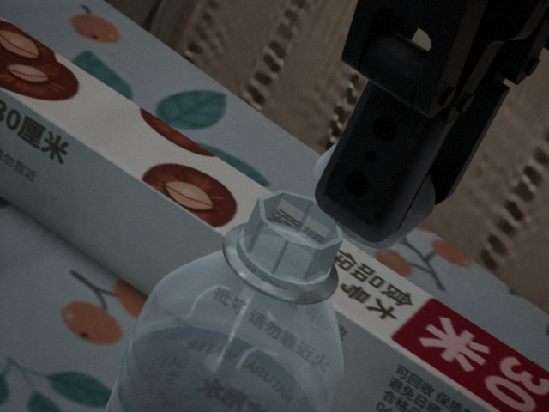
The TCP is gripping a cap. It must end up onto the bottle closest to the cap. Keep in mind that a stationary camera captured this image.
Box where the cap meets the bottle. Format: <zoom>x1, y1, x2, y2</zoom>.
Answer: <zoom>170, 100, 480, 410</zoom>
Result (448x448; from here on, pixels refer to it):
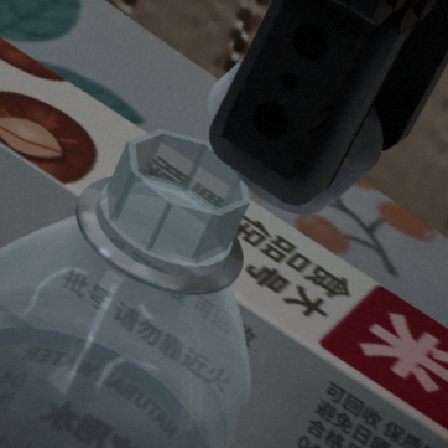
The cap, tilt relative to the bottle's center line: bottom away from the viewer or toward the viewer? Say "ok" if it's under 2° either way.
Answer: Away
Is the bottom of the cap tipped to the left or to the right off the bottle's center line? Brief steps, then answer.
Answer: Bottom at [270, 145]
10 mm back along its center line: [307, 114]
If it were straight, that would be at [291, 101]
The difference has a component of 19.3 px to the right
At about 5.67 px/mm, that's 19.3 / 5.67 = 3.4 mm
Its upper end leans asin(3.4 / 10) = 20° that way, so its bottom points to the left
Answer: Left
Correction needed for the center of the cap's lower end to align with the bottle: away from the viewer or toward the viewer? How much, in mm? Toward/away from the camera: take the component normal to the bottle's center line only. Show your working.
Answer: Bottom at [270, 145], bottle at [189, 171]
Gap along the axis ≈ 9.5 mm
Pushed straight on, it lands at [250, 186]
Its miss has a component of 12.5 px away from the viewer
Scale that way ≈ 2.89 px/mm
Offset = 12.5 / 2.89 = 4.3 mm
Answer: Toward, 4.3 mm
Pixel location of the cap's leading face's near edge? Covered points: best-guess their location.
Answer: [248, 188]
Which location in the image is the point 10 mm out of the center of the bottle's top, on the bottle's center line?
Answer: [209, 127]
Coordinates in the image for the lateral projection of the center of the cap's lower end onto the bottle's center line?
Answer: [208, 129]
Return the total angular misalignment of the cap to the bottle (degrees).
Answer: 21°
